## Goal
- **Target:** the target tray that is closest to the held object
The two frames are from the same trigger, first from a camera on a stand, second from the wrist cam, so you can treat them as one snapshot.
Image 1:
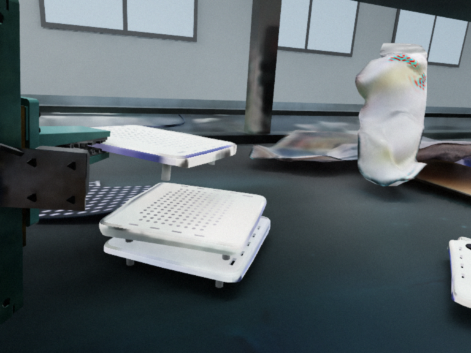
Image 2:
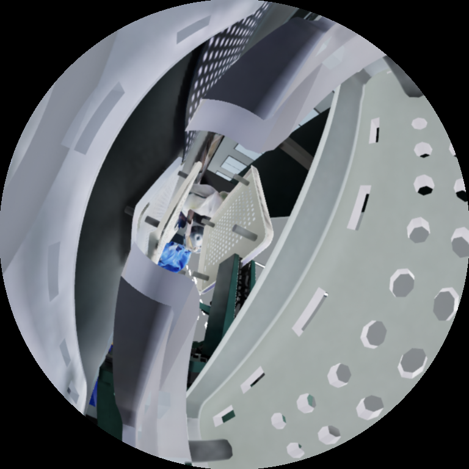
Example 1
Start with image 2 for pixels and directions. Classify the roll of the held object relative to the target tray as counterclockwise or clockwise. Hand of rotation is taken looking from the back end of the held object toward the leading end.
Clockwise
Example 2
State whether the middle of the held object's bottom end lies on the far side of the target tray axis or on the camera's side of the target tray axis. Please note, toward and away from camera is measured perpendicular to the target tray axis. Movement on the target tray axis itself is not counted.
Camera's side
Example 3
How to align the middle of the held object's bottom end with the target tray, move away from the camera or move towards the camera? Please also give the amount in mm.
Away, 33 mm
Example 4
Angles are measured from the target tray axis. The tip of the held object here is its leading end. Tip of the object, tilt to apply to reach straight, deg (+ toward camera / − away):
-5°
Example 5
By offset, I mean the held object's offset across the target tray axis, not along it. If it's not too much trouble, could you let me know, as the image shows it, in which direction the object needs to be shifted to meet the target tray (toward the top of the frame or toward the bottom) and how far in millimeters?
Toward the bottom of the frame, 17 mm
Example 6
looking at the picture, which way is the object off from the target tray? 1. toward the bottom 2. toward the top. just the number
2
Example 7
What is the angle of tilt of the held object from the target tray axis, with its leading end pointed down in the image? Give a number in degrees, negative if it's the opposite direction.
1
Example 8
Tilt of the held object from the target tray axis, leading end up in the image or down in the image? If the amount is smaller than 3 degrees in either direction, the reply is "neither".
neither
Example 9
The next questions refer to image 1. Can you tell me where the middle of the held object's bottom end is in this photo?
(149, 161)
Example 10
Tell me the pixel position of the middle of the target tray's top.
(191, 206)
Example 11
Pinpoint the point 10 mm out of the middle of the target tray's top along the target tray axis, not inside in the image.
(192, 196)
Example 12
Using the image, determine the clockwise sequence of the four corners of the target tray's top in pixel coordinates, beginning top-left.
(91, 221), (158, 180), (268, 195), (243, 247)
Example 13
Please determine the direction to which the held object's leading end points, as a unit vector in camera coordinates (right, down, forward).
[-0.14, 0.97, 0.22]
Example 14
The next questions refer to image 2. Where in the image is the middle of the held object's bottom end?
(213, 222)
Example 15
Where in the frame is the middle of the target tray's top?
(173, 221)
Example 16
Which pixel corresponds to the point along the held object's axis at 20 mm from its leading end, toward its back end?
(229, 230)
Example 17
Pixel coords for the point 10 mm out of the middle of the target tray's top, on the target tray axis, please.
(181, 224)
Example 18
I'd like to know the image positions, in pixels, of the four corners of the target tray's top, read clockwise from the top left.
(205, 160), (178, 217), (151, 279), (163, 231)
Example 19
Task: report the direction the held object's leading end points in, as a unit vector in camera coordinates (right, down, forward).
[-0.83, -0.38, -0.41]
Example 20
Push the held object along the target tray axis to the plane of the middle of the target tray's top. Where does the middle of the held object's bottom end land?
(179, 206)
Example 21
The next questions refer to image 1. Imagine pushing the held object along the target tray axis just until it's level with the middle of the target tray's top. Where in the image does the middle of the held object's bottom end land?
(150, 204)
